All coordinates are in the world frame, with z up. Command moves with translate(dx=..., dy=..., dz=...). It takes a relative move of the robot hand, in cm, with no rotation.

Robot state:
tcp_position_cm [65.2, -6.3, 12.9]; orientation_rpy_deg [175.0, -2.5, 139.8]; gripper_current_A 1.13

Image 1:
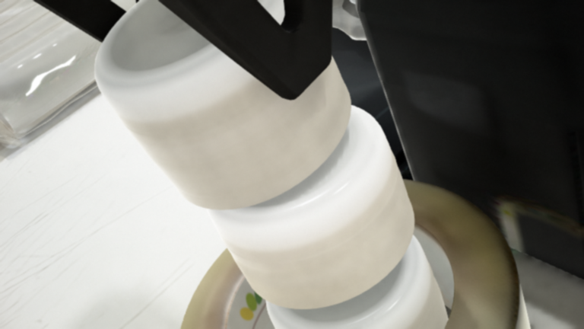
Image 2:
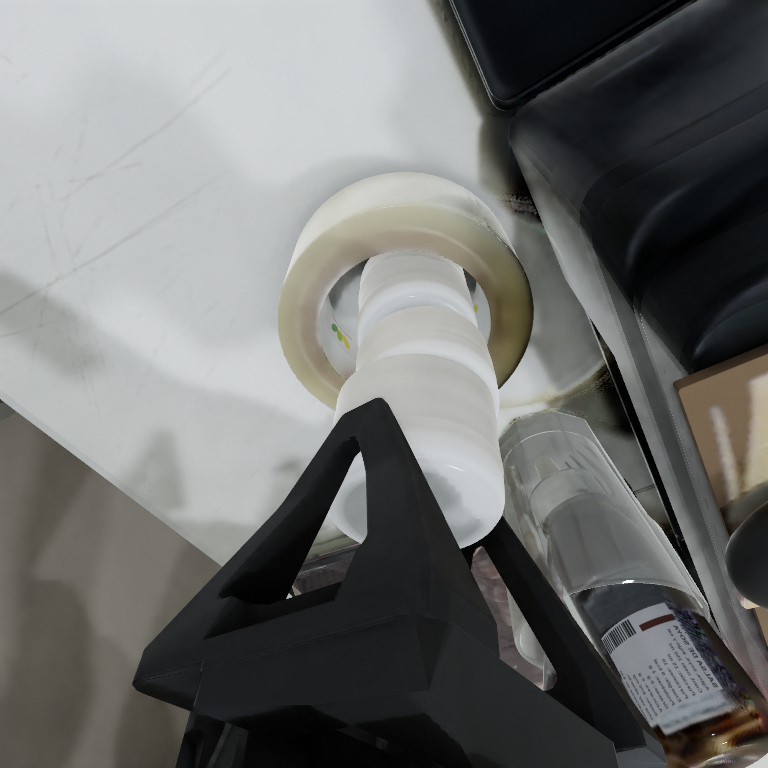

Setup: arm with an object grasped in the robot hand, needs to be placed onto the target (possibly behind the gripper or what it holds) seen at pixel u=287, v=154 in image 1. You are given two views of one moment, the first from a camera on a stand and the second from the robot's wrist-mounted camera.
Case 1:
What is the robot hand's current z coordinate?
12.9 cm
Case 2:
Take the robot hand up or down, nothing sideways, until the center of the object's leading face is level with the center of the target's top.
translate(dx=0.0, dy=0.0, dz=-0.6)
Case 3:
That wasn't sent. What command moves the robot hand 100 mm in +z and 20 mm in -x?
translate(dx=-2.0, dy=0.0, dz=10.0)
